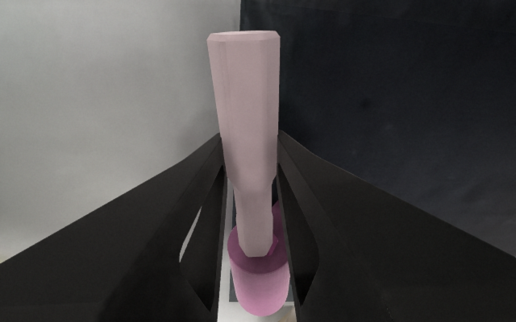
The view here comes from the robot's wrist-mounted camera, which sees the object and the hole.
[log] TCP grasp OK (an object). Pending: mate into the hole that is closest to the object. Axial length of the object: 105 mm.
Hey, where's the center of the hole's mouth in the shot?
(260, 241)
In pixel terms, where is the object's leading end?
(256, 243)
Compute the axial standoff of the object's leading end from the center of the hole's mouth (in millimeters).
2.2 mm
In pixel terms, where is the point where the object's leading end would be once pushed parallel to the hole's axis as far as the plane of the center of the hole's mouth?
(256, 246)
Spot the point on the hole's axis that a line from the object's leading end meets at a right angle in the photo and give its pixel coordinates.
(260, 238)
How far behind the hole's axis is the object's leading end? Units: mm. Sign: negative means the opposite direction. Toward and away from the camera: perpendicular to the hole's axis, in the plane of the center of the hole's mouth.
-3.2
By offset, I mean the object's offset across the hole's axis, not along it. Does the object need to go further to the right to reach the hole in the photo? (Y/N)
Y
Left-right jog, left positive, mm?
-2.5 mm
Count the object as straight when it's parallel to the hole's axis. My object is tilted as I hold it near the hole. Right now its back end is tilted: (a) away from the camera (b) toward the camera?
a
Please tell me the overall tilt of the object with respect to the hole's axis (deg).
1.8 degrees
